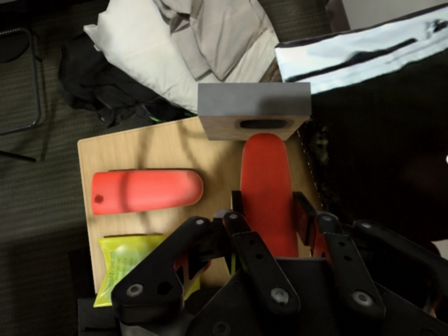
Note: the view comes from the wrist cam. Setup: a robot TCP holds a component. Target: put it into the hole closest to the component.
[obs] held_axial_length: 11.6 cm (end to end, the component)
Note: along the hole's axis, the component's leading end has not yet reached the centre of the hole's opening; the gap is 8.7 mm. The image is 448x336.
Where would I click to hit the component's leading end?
(263, 135)
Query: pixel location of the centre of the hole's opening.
(263, 124)
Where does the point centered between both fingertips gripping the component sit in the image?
(265, 202)
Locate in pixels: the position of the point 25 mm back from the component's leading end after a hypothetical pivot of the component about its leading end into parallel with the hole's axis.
(263, 165)
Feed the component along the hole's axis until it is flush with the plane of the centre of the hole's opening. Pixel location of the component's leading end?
(263, 125)
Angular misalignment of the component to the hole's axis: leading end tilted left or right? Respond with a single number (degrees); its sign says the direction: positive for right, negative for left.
-1
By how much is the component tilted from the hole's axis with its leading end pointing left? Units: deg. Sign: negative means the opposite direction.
1
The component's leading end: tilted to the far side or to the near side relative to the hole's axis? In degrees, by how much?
7° to the far side
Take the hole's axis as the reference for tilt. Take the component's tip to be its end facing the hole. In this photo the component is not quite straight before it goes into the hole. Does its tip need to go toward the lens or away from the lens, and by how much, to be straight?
Toward the lens, 7°
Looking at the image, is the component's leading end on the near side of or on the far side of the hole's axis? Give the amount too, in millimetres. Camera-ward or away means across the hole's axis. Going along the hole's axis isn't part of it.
Unclear from this view: somewhere between 5 mm to the near side and 7 mm to the far side. A closer look or another angle would help.
